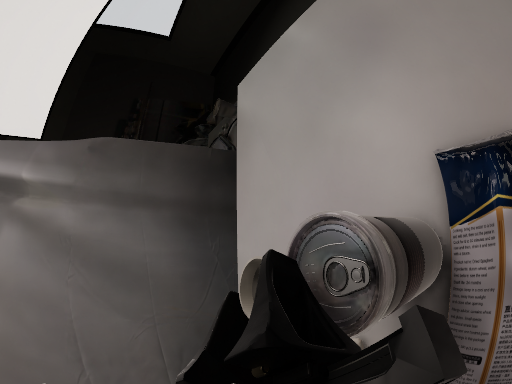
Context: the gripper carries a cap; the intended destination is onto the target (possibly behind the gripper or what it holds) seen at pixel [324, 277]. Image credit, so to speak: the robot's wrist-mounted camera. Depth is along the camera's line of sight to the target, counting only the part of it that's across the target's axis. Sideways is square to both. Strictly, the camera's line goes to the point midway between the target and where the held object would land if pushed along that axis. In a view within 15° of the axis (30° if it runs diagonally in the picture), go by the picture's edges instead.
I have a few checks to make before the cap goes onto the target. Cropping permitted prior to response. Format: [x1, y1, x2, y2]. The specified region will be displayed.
[180, 104, 460, 384]
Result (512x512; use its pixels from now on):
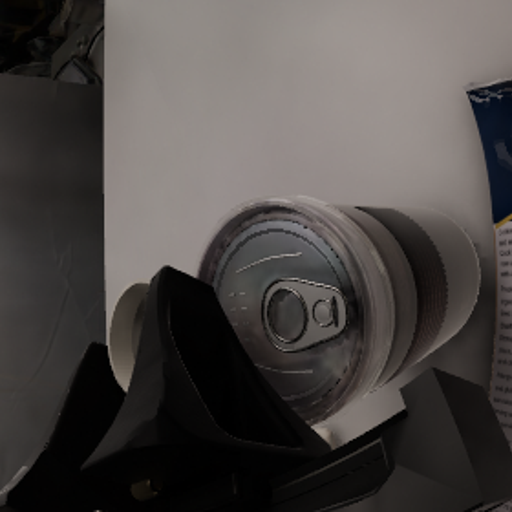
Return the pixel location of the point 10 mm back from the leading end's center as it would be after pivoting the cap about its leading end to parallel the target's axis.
x=140, y=342
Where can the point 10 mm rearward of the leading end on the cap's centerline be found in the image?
x=142, y=338
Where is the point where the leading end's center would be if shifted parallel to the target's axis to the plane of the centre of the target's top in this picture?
x=198, y=333
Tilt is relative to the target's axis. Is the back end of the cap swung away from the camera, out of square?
No
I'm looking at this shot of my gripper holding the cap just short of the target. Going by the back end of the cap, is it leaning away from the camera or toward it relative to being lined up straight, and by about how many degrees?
Toward the camera, 5.9°
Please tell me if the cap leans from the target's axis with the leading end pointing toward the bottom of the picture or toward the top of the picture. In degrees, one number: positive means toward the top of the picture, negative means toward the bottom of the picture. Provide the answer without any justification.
-6.5
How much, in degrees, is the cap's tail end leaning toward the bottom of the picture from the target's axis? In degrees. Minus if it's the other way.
-6.5
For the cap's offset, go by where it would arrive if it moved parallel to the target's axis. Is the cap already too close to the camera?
No
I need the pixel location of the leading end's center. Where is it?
x=166, y=338
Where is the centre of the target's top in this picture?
x=264, y=317
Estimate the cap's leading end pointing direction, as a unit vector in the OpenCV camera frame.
[0.81, 0.25, 0.53]
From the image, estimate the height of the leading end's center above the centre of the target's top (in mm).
14 mm
